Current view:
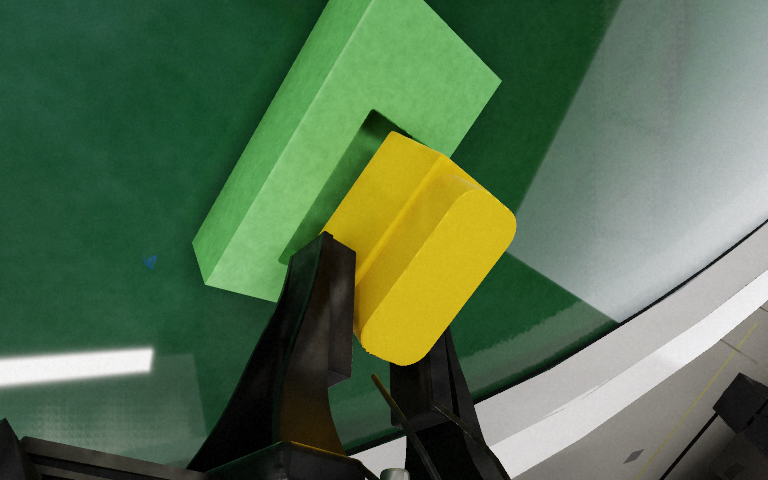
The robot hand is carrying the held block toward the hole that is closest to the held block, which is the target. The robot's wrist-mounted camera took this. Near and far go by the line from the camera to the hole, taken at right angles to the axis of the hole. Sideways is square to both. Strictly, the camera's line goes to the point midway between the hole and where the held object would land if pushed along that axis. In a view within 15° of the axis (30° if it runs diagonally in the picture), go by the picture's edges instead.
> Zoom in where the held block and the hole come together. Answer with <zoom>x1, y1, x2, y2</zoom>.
<zoom>170, 20, 530, 380</zoom>
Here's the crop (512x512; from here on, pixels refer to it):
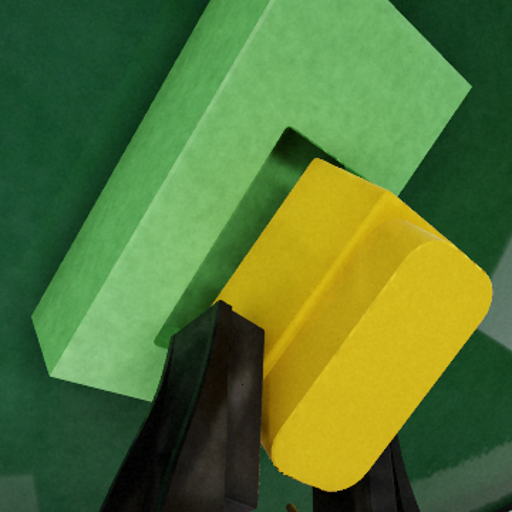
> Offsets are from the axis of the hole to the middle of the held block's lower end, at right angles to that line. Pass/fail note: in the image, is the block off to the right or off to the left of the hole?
Off to the right
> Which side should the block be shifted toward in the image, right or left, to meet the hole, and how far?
Left, 0.6 mm
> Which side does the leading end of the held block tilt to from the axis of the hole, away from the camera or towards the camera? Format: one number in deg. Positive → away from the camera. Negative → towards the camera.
9.7
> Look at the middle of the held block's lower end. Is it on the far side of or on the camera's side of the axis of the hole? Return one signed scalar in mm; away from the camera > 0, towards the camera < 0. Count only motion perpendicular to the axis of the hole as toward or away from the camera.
6.6
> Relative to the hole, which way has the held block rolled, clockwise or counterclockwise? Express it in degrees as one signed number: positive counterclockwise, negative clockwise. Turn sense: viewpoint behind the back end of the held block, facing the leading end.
-4.6
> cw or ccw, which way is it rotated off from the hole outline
cw
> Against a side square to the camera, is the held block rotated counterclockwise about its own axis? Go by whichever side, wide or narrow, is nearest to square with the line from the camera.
Yes
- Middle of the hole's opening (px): (267, 263)
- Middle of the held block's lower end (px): (289, 282)
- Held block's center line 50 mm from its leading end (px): (375, 364)
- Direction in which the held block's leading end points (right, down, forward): [-0.39, -0.39, 0.83]
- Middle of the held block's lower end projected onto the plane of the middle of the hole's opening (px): (282, 275)
